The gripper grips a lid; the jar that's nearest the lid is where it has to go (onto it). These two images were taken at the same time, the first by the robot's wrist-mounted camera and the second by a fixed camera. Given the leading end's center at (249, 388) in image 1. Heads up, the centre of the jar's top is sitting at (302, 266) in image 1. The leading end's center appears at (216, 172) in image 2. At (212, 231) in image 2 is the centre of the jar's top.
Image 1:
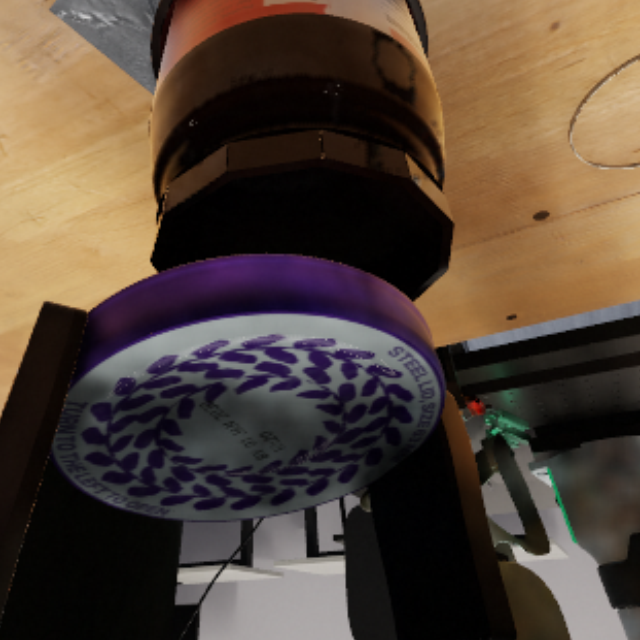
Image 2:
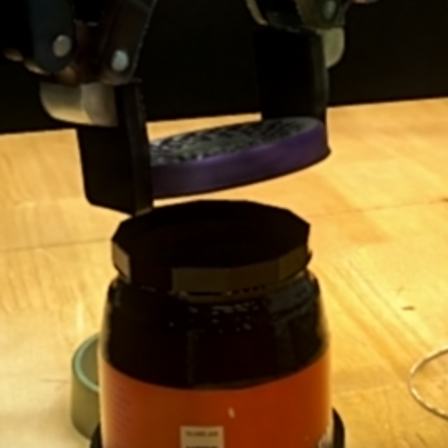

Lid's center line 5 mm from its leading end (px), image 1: (251, 415)
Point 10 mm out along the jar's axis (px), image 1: (304, 311)
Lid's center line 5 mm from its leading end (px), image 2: (213, 155)
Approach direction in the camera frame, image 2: [0.01, 0.95, 0.32]
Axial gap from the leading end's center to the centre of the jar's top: 22.1 mm
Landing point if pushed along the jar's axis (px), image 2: (219, 245)
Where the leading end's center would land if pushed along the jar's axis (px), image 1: (251, 281)

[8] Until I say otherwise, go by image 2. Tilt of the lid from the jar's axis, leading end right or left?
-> Right

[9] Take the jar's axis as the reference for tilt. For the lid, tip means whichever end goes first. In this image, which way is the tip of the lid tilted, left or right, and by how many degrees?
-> Right, 9 degrees

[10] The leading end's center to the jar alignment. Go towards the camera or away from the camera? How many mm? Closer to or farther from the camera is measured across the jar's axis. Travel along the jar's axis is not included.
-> Away, 11.6 mm

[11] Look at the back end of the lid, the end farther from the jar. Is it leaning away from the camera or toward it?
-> Away

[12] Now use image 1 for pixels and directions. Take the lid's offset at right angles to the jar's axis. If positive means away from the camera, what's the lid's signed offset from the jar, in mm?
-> +5.4 mm

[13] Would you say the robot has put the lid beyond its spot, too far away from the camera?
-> Yes
